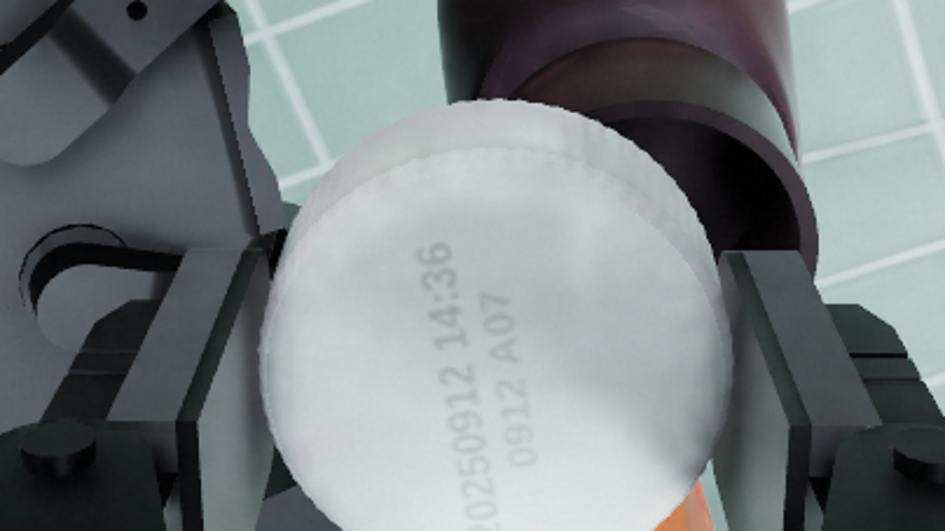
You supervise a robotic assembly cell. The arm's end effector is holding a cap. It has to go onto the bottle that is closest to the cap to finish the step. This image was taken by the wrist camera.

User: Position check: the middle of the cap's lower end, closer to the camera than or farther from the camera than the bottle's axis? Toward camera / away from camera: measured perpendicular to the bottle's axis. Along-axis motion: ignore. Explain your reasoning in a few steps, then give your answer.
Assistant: Leading end at x=496, y=309, bottle at x=646, y=257
Gap along the axis ≈ 14.3 mm
Pushed straight on, it lands at x=495, y=239
Its miss has a component of 32.0 px closer to the camera
Scale that way ≈ 8.73 px/mm
Offset = 32.0 / 8.73 = 3.7 mm
=> closer
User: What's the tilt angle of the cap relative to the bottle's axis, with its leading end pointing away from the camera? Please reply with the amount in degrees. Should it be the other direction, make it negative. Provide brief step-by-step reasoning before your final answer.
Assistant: Leading end at x=496, y=309
10 mm back along its center line: x=495, y=355
If it were straight, that would be at x=497, y=365
The difference has a component of 9.4 px closer to the camera
At about 9.74 px/mm, that's 9.4 / 9.74 = 1.0 mm
Its back end leans asin(1.0 / 10) = 6° that way, so its leading end points farther from the camera
=> 6
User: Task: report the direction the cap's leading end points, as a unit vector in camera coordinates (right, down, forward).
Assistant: [0.03, -0.33, 0.94]
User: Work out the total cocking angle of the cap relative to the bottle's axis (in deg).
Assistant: 6
